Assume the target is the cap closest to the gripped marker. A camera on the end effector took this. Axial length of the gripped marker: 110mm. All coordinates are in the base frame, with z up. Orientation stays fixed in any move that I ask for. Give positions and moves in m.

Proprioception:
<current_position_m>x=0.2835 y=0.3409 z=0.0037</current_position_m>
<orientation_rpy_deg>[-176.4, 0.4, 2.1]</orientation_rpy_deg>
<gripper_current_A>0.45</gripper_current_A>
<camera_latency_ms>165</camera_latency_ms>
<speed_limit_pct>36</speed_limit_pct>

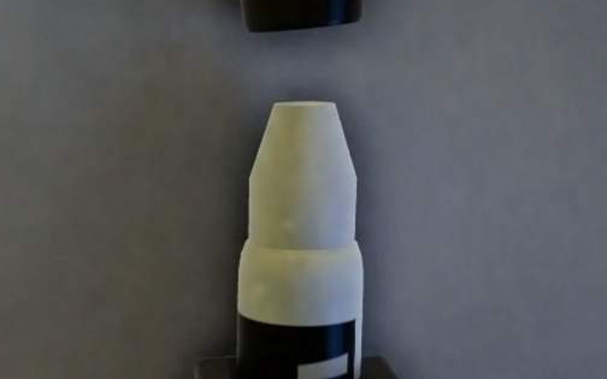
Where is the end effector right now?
x=0.2835 y=0.3409 z=0.0037
